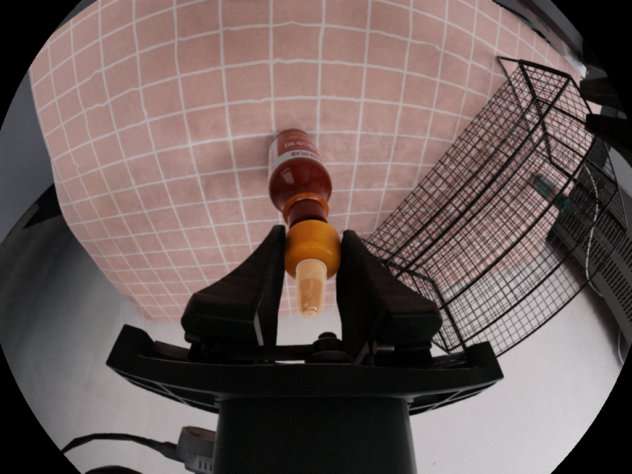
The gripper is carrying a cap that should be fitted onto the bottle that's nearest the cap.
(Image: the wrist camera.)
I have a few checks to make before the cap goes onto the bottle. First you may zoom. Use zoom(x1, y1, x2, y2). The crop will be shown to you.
zoom(250, 170, 430, 350)
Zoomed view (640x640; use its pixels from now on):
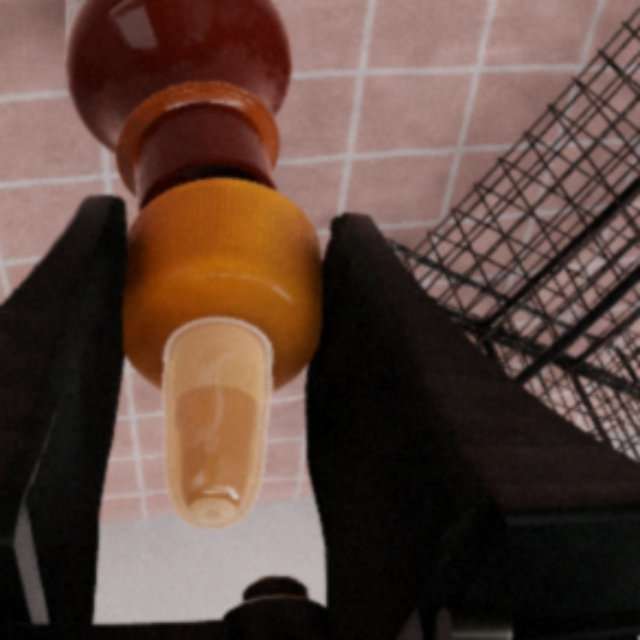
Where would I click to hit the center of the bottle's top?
(210, 214)
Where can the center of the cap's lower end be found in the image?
(222, 257)
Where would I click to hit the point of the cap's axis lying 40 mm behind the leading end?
(220, 458)
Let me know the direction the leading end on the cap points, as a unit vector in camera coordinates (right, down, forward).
[-0.01, -0.62, 0.78]
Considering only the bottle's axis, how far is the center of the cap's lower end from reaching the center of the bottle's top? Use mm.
11 mm
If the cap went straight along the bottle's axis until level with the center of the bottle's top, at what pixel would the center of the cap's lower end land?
(212, 213)
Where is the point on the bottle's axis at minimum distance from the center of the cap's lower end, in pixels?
(219, 259)
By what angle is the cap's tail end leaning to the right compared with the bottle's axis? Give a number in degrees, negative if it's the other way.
-8
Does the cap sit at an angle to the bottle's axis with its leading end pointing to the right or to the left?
right
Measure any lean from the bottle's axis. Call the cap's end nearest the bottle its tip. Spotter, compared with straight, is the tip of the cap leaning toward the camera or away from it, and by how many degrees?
Away from the camera, 5°
